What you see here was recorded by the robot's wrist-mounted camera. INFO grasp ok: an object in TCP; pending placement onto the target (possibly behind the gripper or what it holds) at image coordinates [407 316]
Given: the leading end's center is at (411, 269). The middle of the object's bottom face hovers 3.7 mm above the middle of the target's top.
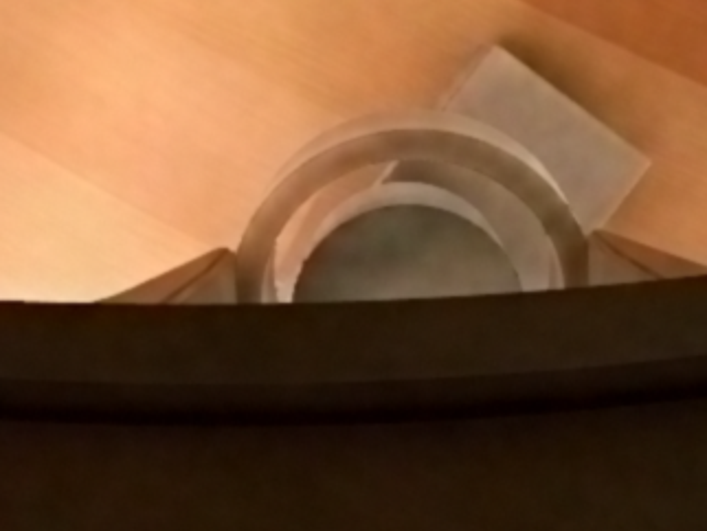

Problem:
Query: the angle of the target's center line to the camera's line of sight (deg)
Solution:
11°

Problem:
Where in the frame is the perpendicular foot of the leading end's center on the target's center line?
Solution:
(408, 322)

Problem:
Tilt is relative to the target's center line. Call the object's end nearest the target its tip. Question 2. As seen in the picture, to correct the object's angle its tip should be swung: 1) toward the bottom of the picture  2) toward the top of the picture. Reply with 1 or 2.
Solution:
1

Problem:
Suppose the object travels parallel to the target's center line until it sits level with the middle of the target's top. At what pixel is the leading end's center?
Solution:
(411, 264)

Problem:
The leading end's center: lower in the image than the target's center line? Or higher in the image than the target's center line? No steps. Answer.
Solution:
Higher

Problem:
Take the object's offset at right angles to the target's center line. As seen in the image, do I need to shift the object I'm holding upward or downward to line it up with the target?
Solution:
downward

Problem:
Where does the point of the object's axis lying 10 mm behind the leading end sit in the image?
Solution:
(412, 291)

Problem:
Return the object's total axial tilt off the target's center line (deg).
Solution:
6°
